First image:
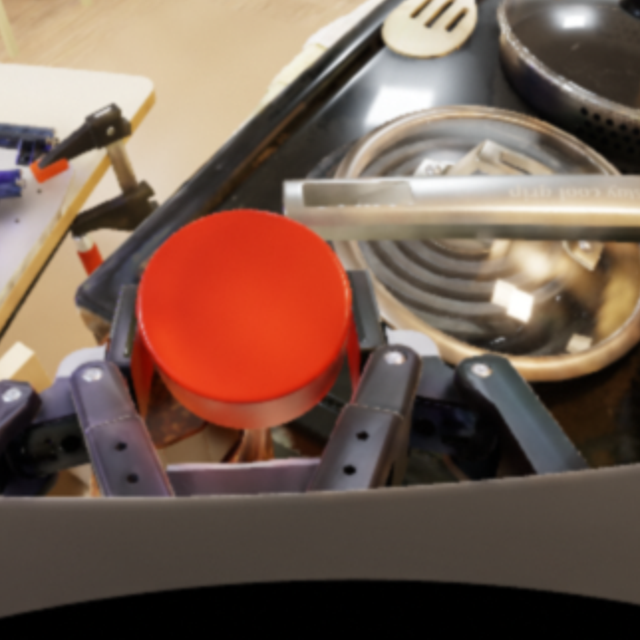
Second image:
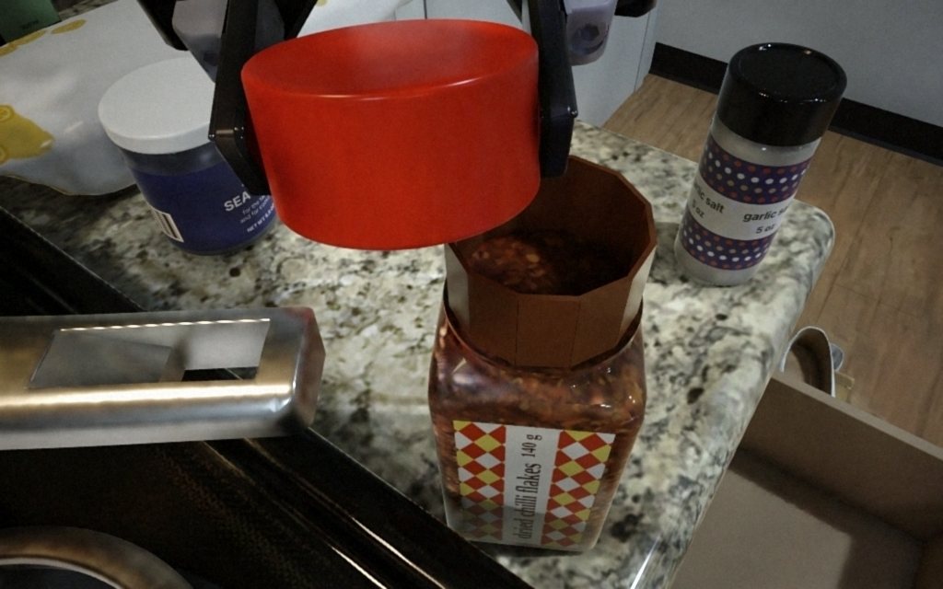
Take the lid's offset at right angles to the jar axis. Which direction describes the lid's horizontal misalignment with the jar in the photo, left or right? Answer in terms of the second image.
Left

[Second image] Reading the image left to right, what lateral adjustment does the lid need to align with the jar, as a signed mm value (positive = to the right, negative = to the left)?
+30.7 mm

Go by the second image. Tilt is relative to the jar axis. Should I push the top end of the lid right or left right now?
Right

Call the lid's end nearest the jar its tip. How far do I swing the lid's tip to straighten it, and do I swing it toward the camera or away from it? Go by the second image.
16°, away from the camera

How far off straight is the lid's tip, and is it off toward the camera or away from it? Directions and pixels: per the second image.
16°, toward the camera

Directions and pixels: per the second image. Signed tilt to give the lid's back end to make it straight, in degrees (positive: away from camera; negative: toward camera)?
-16°

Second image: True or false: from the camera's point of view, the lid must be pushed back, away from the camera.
True

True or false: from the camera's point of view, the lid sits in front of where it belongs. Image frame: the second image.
True

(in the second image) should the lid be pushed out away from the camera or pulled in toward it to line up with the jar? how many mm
pushed out away from the camera, 3.4 mm
